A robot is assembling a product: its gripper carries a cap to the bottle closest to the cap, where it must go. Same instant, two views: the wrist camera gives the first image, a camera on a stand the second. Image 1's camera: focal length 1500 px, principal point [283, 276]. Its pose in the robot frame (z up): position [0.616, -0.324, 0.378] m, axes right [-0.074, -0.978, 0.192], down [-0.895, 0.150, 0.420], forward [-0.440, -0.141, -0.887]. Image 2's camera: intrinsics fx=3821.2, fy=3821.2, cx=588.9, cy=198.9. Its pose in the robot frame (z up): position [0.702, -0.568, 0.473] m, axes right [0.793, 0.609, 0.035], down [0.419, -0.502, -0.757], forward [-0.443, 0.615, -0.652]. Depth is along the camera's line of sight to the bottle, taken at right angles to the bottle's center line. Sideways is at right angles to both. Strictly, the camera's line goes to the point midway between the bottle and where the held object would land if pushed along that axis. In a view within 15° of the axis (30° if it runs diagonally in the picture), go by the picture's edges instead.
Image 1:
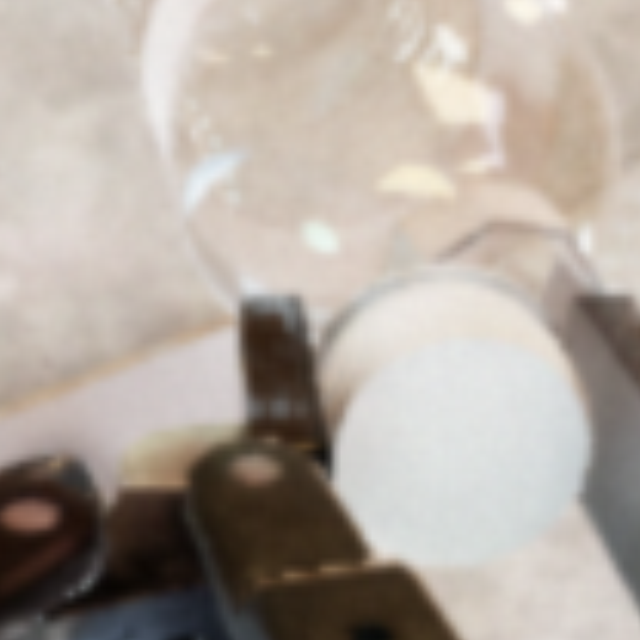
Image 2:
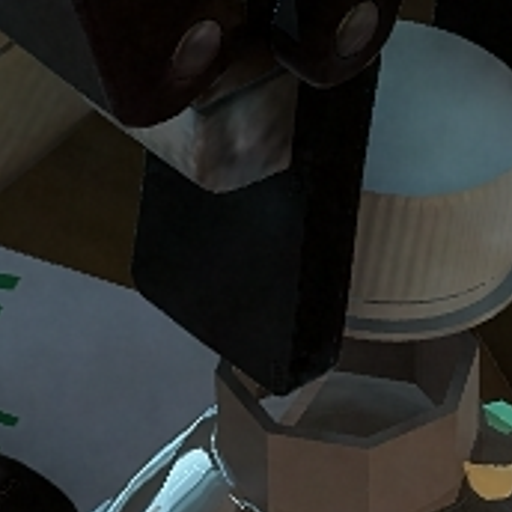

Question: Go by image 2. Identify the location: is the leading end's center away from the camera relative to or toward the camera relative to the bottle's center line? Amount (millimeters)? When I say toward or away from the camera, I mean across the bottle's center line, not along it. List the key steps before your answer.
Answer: Image 2: leading end at [370, 236], bottle at [347, 356]
Image 1: leading end at [436, 389], bottle at [504, 313]
Let g be the gap along the axis, d the offset away from image 2's camera, and s the offset to the right in image 2
s ≈ 2.2 mm
In image 2 it looks 11.3 mm out along the axis: 0.73 g + 0.68 d = 11.3
In image 1 it looks -11.3 mm across the axis (right is positive): -0.99 d - 0.17 s = -11.3
Solving: g = 5.2 mm, d = 11.0 mm
Answer: away, 11.0 mm

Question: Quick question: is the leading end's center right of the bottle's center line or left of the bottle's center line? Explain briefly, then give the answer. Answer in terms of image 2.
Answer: Leading end at [370, 236], bottle at [347, 356]
Gap along the axis ≈ 5.1 mm
Pushed straight on, it lands at [370, 276]
Its miss has a component of 23.2 px right
Scale that way ≈ 10.73 px/mm
Offset = 23.2 / 10.73 = 2.2 mm
Answer: right
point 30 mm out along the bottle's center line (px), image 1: [603, 448]
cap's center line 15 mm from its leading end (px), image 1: [460, 452]
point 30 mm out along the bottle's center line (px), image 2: [345, 105]
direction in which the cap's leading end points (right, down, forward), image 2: [-0.16, 0.78, 0.61]
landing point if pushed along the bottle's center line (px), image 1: [424, 368]
